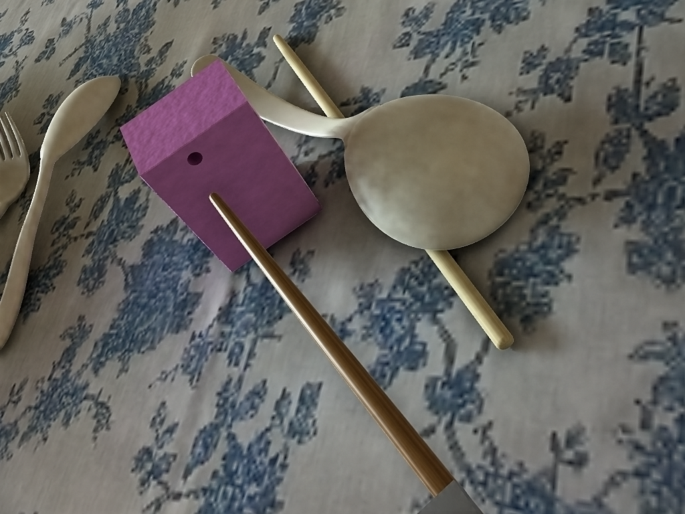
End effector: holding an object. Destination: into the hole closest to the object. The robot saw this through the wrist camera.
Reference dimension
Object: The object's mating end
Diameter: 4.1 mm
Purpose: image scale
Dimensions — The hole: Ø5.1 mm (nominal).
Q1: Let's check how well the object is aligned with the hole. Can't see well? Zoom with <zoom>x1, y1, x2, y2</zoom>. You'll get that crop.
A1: <zoom>130, 110, 260, 240</zoom>
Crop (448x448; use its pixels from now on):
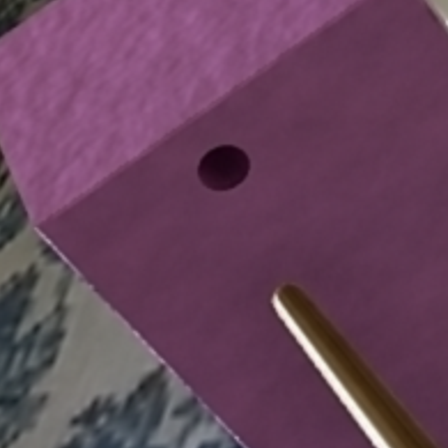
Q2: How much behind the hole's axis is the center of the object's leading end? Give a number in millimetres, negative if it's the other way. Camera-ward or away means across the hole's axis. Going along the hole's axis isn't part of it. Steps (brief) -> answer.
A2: Leading end at (284, 293), hole at (223, 168)
Gap along the axis ≈ 24.8 mm
Pushed straight in, it lands at (208, 146)
Its miss has a component of 25.8 px toward the viewer
Scale that way ≈ 8.68 px/mm
Offset = 25.8 / 8.68 = 3.0 mm
Final answer: -3.0
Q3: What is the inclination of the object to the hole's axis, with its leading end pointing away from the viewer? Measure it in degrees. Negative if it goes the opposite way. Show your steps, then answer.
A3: Leading end at (284, 293)
10 mm back along its center line: (335, 358)
If it were straight, that would be at (318, 358)
The difference has a component of 8.6 px away from the viewer
At about 8.86 px/mm, that's 8.6 / 8.86 = 1.0 mm
Its rear end leans asin(1.0 / 10) = 6° that way, so its leading end points toward the viewer
Final answer: -6
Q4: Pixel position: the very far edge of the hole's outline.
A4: (233, 187)
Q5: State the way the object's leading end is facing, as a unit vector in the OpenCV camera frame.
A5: [-0.54, -0.61, 0.58]
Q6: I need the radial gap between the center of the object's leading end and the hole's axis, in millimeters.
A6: 3.0 mm
